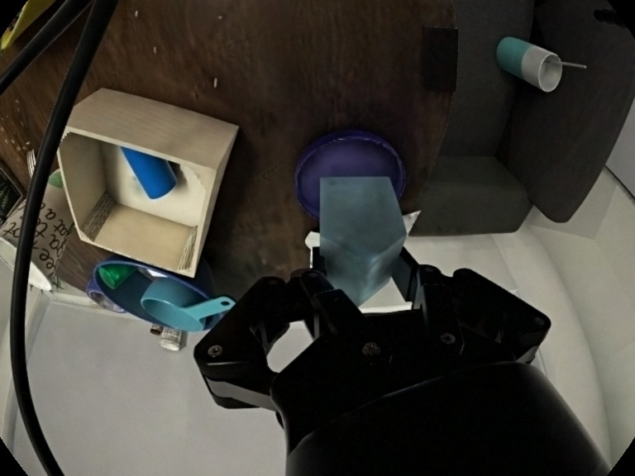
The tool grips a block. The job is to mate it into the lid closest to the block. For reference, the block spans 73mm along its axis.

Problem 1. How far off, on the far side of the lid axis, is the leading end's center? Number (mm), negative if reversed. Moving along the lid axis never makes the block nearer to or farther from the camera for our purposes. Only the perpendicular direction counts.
-4.8

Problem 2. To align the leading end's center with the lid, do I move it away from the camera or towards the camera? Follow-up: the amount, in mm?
away, 4.8 mm

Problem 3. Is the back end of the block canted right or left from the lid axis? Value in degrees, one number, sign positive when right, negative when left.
0

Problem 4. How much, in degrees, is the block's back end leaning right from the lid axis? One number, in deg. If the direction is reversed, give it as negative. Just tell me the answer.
0

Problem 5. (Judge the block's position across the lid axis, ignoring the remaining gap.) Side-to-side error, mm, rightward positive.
-1.3 mm

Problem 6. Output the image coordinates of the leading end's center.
(352, 203)

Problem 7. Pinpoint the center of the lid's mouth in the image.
(351, 187)

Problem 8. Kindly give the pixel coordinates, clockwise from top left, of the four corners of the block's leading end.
(319, 176), (389, 176), (378, 225), (319, 226)

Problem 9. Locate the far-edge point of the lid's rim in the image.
(357, 224)

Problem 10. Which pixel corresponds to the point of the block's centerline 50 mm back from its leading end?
(361, 257)

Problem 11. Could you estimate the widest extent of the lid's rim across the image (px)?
108 px

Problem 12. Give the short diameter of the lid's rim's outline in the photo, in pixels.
85 px

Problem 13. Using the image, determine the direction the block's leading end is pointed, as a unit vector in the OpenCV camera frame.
[-0.03, -0.76, 0.65]

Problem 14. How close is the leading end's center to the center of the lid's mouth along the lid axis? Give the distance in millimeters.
24.4 mm

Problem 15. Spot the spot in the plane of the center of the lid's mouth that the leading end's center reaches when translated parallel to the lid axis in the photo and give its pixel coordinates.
(348, 183)
